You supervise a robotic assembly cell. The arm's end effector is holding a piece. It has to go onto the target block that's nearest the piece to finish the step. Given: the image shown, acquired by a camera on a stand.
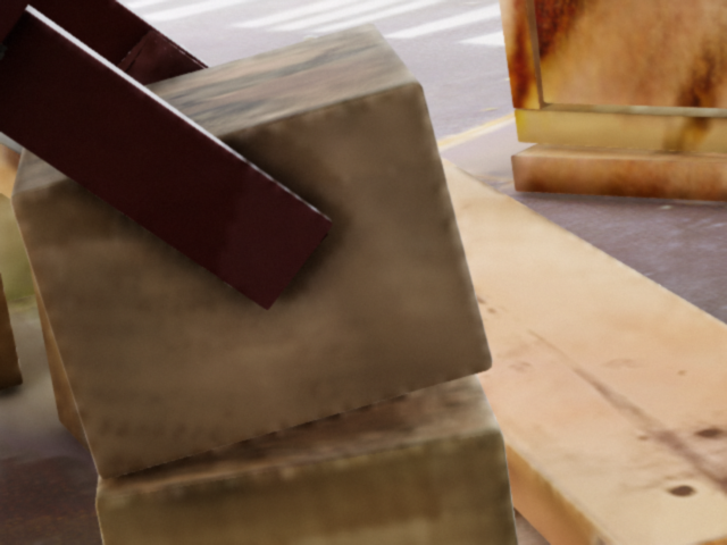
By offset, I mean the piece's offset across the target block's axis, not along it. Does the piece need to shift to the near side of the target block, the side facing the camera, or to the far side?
near
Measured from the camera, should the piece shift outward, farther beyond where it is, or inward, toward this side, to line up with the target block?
Inward
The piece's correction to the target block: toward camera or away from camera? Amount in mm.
Toward camera, 6.5 mm.
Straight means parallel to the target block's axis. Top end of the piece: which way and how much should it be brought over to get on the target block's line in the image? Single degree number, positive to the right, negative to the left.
6°
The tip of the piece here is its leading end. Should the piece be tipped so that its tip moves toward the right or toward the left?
Its tip should move toward the left.
